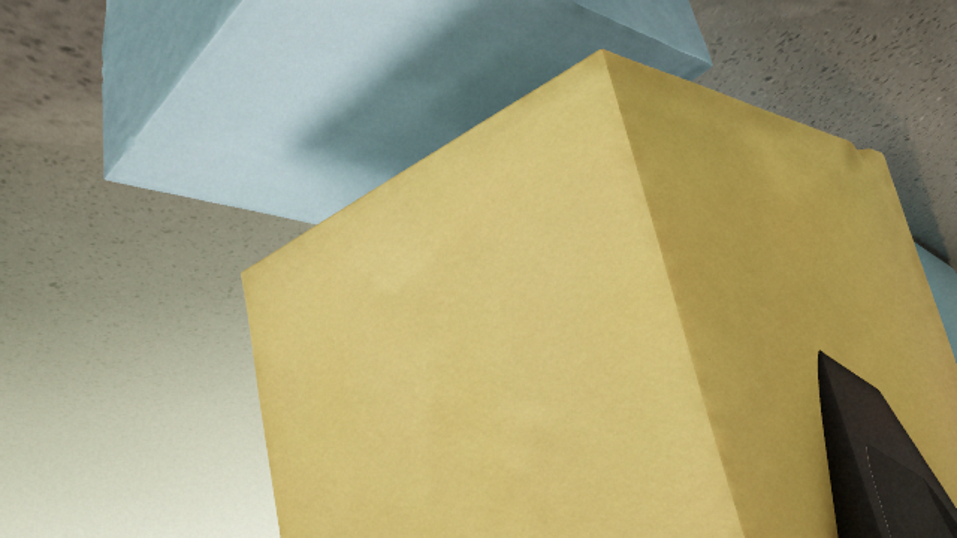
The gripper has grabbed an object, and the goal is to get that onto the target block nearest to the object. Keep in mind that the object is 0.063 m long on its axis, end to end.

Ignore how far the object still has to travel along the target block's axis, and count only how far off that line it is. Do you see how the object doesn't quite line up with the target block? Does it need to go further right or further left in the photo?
It needs to go further left.
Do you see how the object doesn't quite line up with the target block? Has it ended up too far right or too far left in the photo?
It's ended up too far right.
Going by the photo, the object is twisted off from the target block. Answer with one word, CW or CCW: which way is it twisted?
CW
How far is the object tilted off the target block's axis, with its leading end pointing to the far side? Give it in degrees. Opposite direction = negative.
-8.5
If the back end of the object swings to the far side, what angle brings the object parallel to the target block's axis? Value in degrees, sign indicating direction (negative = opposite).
-8.5
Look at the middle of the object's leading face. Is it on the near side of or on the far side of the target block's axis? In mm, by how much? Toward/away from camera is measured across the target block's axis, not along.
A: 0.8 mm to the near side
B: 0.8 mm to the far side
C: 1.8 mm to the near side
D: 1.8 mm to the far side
C
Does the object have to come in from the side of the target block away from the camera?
No
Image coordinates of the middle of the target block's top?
(411, 122)
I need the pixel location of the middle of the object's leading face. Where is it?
(567, 210)
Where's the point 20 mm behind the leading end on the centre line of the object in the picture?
(603, 361)
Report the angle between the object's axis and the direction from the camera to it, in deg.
70.9
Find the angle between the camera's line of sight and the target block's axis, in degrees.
55.4
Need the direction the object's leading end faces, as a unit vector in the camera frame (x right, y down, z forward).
[-0.19, -0.94, 0.29]
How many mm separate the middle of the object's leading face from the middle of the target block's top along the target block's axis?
20.1 mm
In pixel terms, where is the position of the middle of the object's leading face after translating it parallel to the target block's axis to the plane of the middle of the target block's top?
(533, 85)
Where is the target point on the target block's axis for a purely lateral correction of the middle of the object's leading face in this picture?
(436, 247)
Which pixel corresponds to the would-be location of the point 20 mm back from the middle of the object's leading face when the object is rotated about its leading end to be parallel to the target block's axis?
(606, 354)
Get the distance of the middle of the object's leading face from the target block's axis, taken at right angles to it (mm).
17.6
